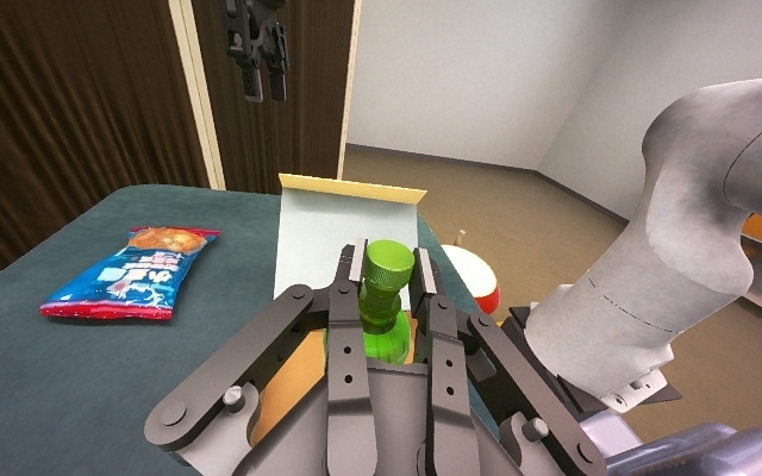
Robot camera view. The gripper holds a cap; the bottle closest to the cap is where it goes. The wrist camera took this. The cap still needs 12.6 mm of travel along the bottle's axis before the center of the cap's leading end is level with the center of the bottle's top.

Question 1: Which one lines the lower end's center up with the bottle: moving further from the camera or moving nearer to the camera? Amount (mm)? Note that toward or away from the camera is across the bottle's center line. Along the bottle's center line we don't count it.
Further, 2 mm
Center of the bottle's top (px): (382, 284)
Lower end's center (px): (385, 272)
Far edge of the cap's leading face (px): (389, 258)
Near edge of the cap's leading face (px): (380, 289)
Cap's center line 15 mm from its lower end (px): (390, 254)
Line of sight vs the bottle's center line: 44.5 deg
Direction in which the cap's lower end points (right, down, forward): [-0.19, 0.81, 0.55]
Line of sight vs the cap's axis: 48.7 deg
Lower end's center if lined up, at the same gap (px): (386, 271)
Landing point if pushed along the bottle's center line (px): (381, 286)
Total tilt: 1.5 deg
